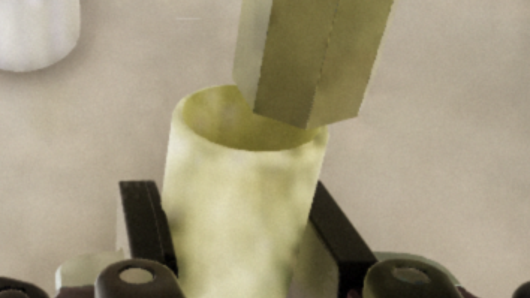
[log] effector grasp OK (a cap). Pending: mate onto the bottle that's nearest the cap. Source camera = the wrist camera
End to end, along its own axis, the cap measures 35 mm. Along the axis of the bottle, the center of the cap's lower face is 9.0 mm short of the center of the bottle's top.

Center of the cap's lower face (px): (250, 116)
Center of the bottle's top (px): (301, 80)
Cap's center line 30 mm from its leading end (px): (227, 260)
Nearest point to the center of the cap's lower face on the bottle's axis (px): (292, 120)
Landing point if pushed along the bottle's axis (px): (257, 75)
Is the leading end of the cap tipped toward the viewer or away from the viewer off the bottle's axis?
Away
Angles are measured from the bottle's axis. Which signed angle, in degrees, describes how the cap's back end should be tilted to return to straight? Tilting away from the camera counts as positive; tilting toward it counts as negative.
+17.2°
